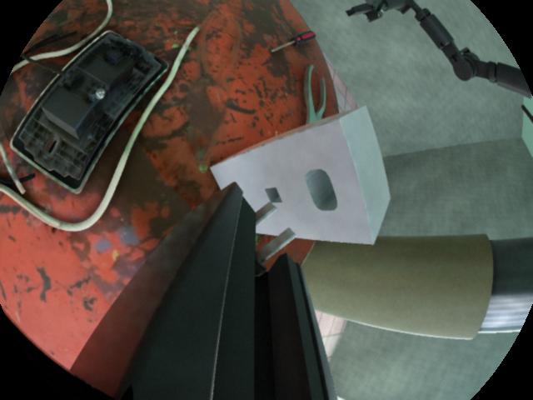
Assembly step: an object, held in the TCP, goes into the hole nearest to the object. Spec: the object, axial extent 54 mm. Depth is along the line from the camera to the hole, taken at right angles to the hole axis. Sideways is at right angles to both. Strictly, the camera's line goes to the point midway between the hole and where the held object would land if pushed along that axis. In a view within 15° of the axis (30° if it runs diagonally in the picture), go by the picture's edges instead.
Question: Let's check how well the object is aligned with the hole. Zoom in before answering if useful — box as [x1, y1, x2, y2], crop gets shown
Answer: [240, 120, 410, 290]
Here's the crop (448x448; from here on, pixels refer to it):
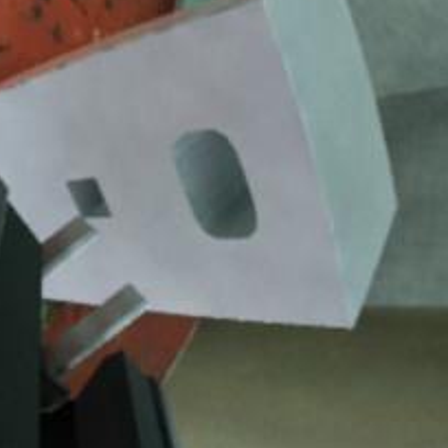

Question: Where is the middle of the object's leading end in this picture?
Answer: (115, 260)

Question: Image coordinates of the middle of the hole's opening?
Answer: (214, 187)

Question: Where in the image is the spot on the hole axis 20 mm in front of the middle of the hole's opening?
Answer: (158, 246)

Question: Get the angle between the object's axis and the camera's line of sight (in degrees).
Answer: 86°

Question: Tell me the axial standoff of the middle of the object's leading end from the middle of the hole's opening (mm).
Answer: 33 mm

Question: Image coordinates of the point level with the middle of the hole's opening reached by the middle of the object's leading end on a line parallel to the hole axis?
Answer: (223, 154)

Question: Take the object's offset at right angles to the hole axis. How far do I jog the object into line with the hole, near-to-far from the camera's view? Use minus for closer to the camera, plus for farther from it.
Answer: +7 mm

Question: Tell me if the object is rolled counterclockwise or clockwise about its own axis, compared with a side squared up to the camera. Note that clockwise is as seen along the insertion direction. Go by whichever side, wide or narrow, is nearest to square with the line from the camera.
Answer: Clockwise

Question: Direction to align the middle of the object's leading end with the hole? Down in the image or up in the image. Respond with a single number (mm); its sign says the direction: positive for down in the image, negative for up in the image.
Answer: 3

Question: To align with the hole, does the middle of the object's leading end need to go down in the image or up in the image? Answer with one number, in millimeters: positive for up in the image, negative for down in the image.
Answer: -3

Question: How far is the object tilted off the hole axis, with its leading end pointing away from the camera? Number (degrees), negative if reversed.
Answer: -32
